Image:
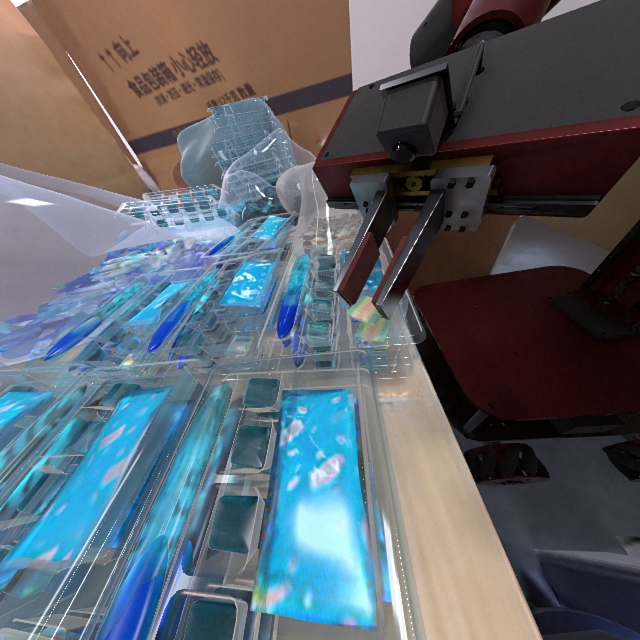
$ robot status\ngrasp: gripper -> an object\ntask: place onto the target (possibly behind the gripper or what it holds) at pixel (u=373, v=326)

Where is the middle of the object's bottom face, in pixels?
(367, 310)
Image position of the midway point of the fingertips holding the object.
(361, 304)
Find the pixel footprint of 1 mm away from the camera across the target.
1.0
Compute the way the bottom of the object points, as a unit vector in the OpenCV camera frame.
[0.20, 0.70, 0.69]
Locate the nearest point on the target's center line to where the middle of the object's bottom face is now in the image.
(373, 310)
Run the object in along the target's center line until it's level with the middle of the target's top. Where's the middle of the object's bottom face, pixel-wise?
(368, 326)
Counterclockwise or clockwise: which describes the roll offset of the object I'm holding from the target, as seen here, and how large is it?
Clockwise, 14°.
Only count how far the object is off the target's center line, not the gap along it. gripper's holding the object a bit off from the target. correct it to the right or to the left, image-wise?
to the right
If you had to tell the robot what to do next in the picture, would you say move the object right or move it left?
I'd say move it right.
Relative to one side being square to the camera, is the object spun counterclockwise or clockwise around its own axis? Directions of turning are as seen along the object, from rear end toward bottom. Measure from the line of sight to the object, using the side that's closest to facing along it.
clockwise
